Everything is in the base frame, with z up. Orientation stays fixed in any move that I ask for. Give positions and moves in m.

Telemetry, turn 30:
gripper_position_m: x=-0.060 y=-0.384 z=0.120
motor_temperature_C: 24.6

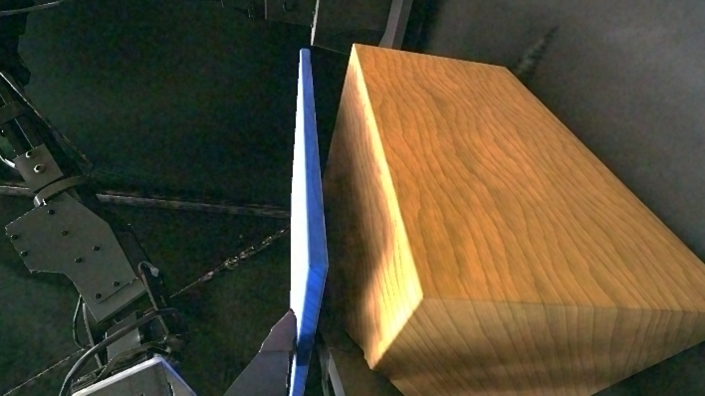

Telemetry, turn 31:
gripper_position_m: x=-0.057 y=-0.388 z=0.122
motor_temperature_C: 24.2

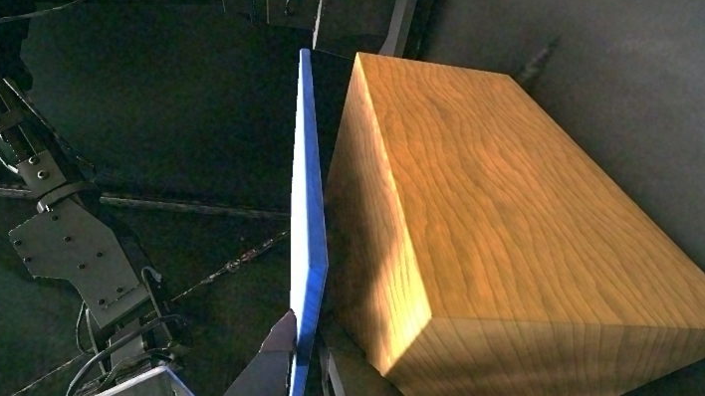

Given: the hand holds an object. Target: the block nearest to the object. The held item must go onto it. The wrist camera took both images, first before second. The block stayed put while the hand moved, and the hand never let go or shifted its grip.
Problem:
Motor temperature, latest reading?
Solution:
24.2 C

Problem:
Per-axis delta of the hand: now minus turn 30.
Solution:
x=0.003 y=-0.004 z=0.002
